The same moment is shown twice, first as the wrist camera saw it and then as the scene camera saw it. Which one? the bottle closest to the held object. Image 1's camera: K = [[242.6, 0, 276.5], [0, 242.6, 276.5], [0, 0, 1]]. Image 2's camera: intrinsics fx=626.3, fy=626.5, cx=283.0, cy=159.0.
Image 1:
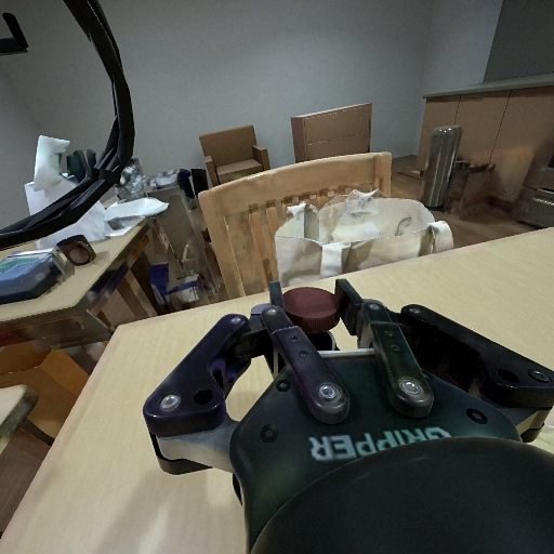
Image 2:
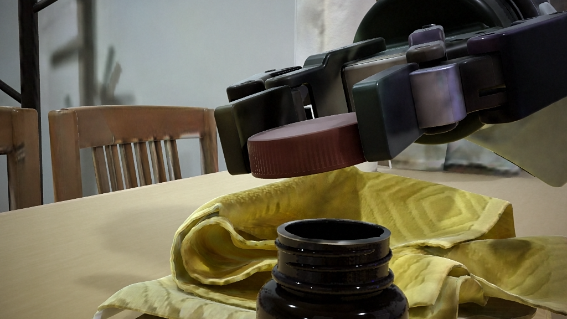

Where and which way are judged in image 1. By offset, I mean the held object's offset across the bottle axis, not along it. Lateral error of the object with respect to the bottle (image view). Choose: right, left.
Right
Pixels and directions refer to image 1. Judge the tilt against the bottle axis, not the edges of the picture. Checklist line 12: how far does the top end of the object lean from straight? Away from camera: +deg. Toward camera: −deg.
9.6°
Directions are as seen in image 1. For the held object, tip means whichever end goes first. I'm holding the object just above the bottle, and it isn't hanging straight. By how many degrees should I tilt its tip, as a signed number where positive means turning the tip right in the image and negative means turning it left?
8.4°
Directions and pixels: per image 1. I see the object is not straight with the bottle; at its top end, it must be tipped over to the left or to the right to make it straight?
It must be tipped to the left.
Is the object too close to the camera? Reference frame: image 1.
No.
